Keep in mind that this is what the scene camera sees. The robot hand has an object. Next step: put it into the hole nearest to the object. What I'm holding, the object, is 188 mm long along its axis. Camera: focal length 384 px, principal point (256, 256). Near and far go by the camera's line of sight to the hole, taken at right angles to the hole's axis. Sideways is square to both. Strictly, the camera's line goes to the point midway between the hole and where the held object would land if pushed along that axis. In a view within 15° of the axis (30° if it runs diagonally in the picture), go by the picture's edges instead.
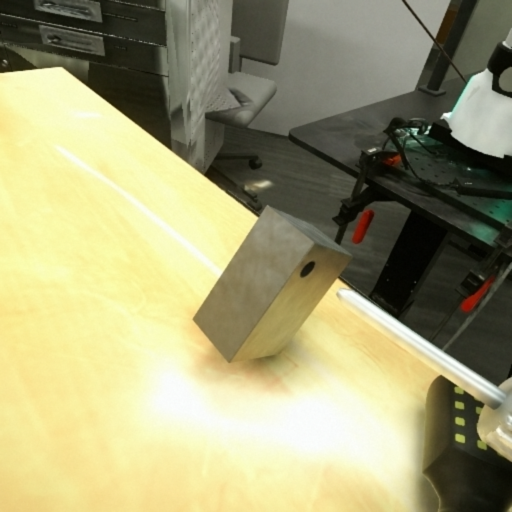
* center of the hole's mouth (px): (307, 269)
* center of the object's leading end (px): (338, 290)
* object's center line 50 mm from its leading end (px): (475, 387)
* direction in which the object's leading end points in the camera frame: [-0.75, -0.55, 0.36]
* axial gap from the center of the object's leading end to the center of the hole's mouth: 15.4 mm
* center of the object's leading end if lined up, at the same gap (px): (338, 295)
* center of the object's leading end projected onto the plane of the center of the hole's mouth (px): (307, 264)
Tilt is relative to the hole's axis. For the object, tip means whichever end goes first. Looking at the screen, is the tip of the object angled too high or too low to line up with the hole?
Too low
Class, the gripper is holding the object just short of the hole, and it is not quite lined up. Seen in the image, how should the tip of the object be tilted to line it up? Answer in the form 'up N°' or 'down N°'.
up 5°
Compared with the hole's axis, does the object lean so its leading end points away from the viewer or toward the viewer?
toward
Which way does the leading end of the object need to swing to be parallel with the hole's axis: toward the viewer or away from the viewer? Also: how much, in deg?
away, 10 degrees
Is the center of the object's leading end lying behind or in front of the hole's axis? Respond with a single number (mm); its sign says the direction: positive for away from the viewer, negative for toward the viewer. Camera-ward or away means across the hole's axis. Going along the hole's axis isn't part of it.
-3.1
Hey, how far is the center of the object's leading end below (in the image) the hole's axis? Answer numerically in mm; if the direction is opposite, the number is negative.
-1.1
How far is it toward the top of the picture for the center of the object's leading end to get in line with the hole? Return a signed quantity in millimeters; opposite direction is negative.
-1.1
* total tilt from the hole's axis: 11 degrees
